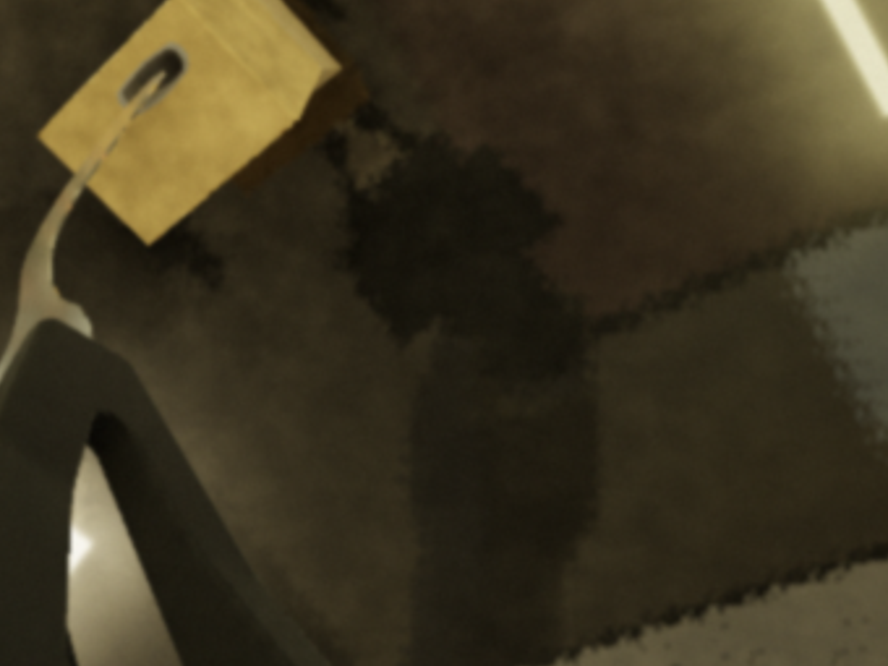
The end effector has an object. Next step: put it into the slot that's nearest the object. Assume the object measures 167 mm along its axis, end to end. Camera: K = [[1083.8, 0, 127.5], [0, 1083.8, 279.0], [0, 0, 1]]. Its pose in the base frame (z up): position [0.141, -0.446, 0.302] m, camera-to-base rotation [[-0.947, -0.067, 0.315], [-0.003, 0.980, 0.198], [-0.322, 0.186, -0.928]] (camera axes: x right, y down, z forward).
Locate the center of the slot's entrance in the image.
(153, 79)

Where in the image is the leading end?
(151, 82)

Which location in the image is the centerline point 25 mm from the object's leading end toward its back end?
(132, 116)

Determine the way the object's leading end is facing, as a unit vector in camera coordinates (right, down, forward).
[0.18, -0.45, 0.87]

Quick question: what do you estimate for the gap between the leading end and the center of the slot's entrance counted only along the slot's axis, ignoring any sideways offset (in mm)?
1.2

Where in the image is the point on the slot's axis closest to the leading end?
(151, 81)

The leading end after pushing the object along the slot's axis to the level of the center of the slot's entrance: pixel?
(153, 80)

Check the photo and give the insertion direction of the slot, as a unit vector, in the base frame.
[0.00, -0.33, -0.94]

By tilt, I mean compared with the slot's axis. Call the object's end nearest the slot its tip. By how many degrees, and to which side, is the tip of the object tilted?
7° to the left

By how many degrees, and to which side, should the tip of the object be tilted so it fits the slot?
7° to the right

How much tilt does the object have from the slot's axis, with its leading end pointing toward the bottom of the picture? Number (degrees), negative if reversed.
4
